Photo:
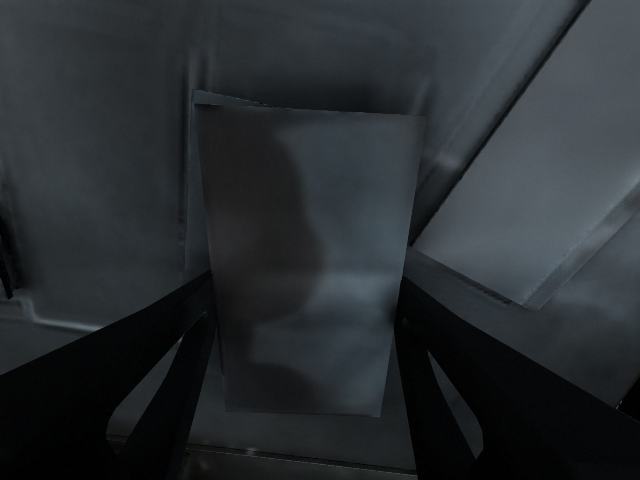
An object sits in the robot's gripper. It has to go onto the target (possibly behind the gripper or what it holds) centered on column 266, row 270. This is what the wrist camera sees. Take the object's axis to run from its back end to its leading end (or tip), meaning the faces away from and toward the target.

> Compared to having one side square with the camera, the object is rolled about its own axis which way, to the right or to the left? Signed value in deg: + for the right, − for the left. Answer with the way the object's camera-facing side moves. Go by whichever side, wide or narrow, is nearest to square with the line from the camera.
-2
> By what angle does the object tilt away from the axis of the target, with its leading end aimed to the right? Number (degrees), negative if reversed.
0
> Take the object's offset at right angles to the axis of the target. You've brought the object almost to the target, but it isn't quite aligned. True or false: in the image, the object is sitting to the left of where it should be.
False
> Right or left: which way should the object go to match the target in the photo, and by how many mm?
Left, 15.6 mm
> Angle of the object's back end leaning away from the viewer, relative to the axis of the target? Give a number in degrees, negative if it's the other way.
-1
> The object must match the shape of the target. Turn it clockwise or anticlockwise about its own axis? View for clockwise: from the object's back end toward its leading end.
Clockwise
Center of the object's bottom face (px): [307, 289]
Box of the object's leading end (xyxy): [197, 103, 425, 411]
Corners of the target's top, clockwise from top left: [190, 86], [388, 130], [316, 391], [179, 370]
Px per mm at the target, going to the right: 2.7
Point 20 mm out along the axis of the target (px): [256, 301]
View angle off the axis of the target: 31°
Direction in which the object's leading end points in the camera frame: [0.00, -0.40, 0.92]
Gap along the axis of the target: 11.3 mm
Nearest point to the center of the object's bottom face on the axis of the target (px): [261, 286]
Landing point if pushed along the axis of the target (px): [308, 272]
